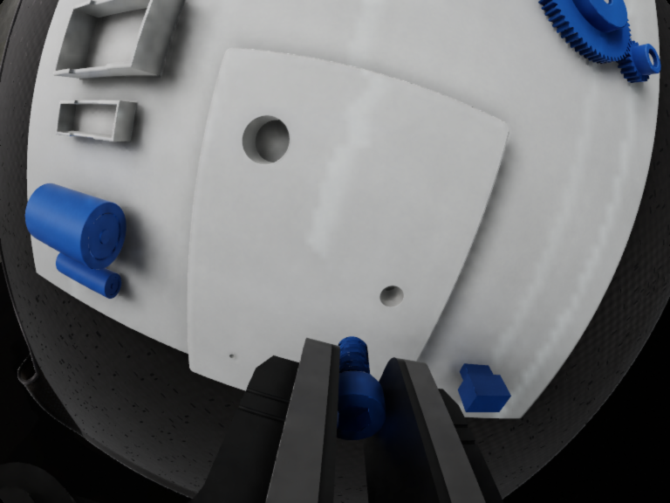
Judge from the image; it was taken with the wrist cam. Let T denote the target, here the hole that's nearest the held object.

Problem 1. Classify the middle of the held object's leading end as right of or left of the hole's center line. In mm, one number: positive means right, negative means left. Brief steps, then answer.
Leading end at [352, 348], hole at [391, 296]
Gap along the axis ≈ 33.7 mm
Pushed straight in, it lands at [353, 292]
Its miss has a component of 37.6 px left
Scale that way ≈ 2.65 px/mm
Offset = 37.6 / 2.65 = 14.2 mm
So: -14.2
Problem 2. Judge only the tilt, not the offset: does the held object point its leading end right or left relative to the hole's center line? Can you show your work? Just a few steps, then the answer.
Leading end at [352, 348]
20 mm back along its center line: [352, 393]
If it were straight, that would be at [350, 404]
The difference has a component of 3.4 px right
At about 4.64 px/mm, that's 3.4 / 4.64 = 0.7 mm
Its back end leans asin(0.7 / 20) = 2° that way, so its leading end points left
So: Left
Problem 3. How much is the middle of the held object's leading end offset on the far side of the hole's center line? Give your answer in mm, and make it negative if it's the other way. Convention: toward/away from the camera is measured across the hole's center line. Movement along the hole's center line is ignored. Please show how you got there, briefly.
Leading end at [352, 348], hole at [391, 296]
Gap along the axis ≈ 33.7 mm
Pushed straight in, it lands at [353, 292]
Its miss has a component of 9.1 px towards the camera
Scale that way ≈ 2.33 px/mm
Offset = 9.1 / 2.33 = 3.9 mm
So: -3.9
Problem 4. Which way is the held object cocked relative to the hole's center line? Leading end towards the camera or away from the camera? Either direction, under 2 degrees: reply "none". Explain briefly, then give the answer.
If it were straight, the held object would be seen about 39° from end-on
It's seen about 29° from end-on
Its back end leans 39 - 29 = 10° towards the camera, so its leading end points away from the camera
So: Away
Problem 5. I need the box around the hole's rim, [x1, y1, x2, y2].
[380, 286, 403, 306]
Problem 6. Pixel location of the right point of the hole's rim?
[403, 295]
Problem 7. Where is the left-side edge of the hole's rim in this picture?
[380, 298]
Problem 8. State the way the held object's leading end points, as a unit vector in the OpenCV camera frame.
[0.05, -0.17, 0.98]
